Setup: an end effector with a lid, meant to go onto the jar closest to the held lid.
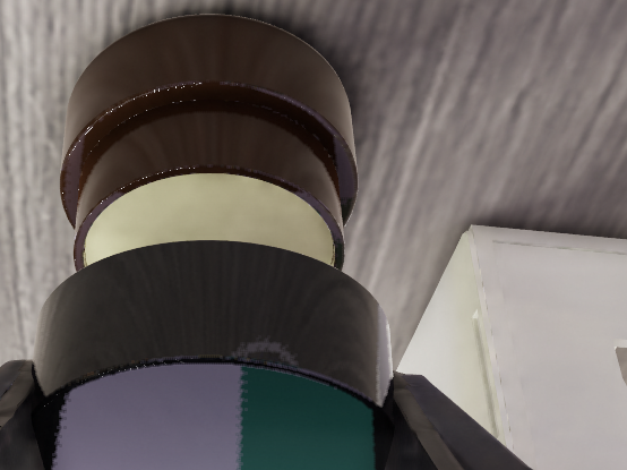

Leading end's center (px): [212, 343]
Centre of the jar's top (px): [209, 262]
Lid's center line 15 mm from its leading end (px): [210, 448]
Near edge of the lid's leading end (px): [211, 238]
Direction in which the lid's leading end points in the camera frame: [0.03, -0.85, 0.53]

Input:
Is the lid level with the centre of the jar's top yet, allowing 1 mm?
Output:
No
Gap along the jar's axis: 22.1 mm
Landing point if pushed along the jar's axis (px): [211, 215]

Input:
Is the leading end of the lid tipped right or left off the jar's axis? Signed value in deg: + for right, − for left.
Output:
1

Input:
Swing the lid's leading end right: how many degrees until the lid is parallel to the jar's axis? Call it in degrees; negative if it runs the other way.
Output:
-1

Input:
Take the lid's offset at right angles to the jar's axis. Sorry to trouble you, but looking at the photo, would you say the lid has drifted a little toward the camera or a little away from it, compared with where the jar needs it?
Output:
toward

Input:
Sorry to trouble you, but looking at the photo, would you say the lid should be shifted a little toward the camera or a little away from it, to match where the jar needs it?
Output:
away

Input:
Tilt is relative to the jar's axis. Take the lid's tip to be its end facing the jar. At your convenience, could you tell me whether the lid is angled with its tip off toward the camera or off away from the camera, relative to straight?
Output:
Toward

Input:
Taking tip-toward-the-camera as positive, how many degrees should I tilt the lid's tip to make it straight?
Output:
-5 degrees
